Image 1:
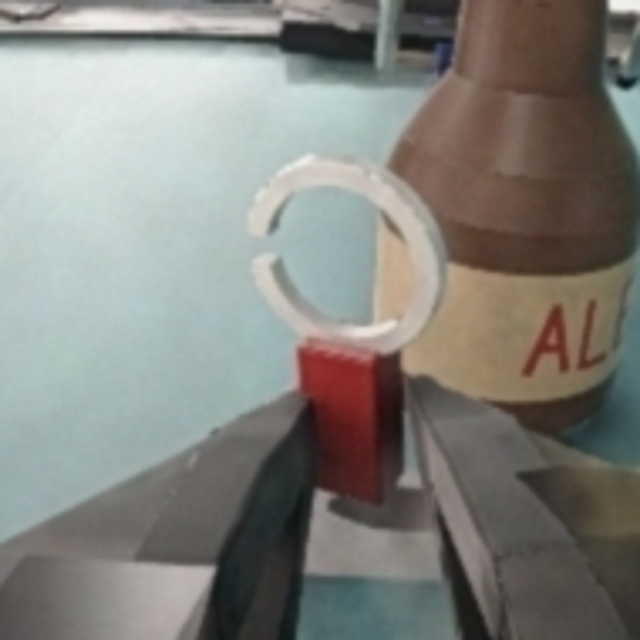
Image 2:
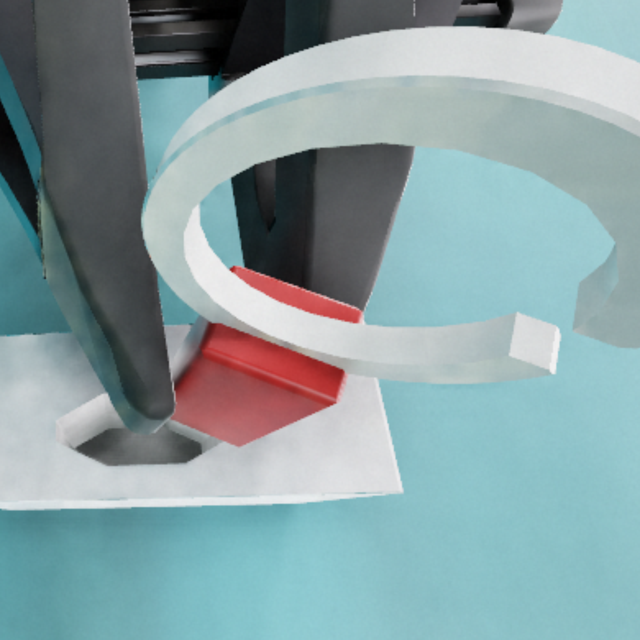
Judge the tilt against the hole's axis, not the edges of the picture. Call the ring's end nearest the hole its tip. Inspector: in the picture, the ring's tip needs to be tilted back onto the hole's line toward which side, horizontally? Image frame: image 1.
Left
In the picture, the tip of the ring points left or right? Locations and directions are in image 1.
right
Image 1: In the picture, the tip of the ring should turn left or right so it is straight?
left
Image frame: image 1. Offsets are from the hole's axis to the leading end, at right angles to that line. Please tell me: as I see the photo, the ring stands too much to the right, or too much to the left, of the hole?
Too much to the left
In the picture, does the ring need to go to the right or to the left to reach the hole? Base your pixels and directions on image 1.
It needs to go to the right.
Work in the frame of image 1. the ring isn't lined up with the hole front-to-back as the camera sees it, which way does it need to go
back, away from the camera
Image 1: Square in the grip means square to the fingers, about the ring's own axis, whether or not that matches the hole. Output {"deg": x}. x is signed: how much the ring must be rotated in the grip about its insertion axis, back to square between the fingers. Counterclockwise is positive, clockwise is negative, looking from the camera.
{"deg": 26.2}
